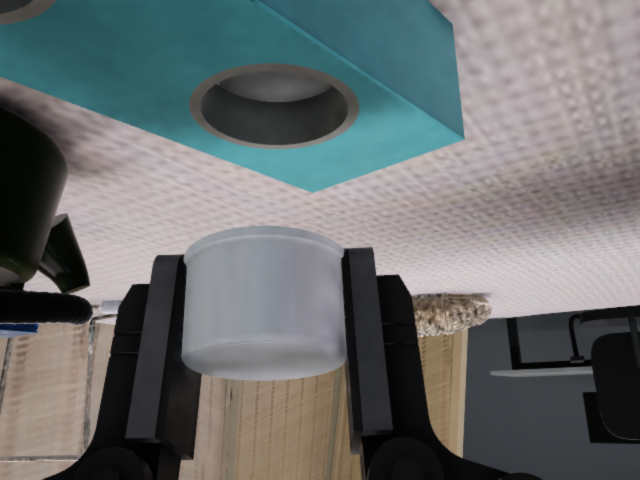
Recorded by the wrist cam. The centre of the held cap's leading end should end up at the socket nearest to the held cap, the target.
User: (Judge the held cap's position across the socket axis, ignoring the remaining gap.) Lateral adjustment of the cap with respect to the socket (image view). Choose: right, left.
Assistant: Right

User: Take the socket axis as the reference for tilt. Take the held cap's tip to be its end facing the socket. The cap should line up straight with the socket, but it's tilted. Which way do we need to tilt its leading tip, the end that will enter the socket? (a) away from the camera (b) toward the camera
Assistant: b

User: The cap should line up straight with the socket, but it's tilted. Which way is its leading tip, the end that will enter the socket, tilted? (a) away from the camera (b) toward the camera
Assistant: a

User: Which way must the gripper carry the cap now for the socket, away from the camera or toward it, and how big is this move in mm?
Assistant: Away from the camera, 5 mm.

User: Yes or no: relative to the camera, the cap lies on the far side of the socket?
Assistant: No

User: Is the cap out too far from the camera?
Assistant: No
